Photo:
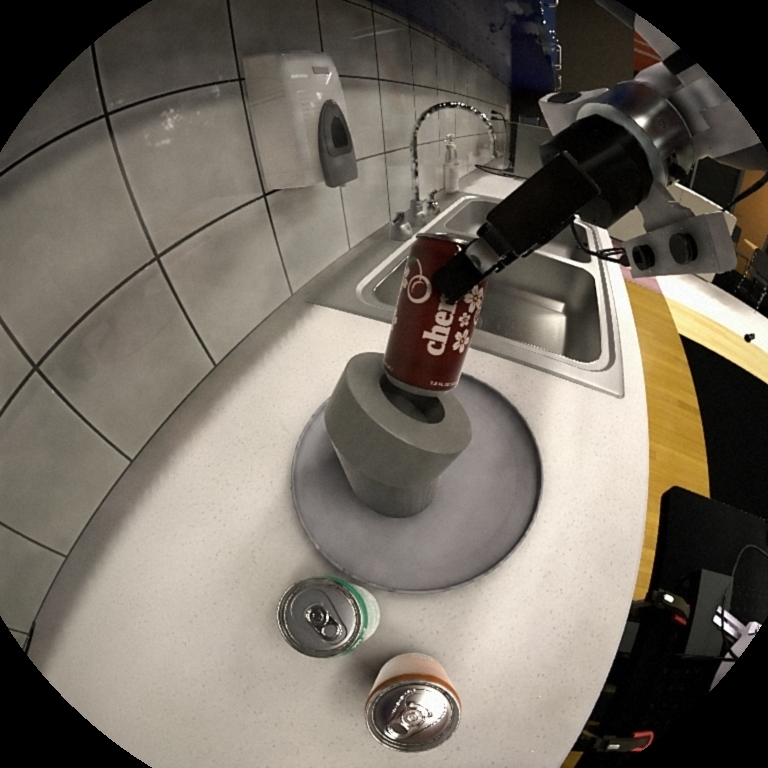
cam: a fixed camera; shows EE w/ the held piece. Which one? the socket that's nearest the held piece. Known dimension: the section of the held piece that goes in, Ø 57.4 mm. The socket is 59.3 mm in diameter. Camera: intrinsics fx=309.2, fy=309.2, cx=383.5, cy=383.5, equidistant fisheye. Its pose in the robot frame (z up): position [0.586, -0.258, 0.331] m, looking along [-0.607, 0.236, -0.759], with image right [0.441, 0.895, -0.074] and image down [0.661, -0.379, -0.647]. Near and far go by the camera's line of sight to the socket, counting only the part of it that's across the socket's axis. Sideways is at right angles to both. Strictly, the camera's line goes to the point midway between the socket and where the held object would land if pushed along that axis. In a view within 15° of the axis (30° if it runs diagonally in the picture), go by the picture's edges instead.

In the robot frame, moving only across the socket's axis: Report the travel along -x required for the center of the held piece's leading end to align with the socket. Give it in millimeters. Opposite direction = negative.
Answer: 0.9
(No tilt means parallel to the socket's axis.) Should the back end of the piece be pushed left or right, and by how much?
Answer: Right, 17°
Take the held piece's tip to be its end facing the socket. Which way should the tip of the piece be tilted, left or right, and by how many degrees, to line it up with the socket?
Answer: Left, 17 degrees
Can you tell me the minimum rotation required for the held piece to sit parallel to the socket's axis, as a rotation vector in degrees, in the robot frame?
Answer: [-6, 14, -10]
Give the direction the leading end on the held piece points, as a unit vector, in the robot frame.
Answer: [0.29, -0.46, -0.84]
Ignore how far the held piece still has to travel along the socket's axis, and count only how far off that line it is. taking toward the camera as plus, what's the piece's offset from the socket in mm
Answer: +5.4 mm
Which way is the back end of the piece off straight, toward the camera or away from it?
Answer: Away from the camera, by 5°.
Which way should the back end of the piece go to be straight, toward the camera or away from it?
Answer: Toward the camera, by 5°.
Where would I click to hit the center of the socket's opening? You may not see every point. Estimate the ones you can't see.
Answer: (413, 396)
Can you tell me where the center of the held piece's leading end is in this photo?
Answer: (417, 383)
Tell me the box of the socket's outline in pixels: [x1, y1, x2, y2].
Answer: [379, 371, 444, 423]
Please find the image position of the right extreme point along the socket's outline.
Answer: (444, 417)
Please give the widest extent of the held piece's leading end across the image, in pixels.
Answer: 63 px
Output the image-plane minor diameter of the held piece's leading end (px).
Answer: 21 px
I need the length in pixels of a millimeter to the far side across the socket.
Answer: 0.6
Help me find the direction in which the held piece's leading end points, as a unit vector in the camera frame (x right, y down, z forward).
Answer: [-0.23, 0.91, 0.35]
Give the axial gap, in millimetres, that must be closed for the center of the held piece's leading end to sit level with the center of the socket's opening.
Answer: 13.5 mm
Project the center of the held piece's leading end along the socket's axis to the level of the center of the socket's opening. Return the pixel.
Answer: (408, 396)
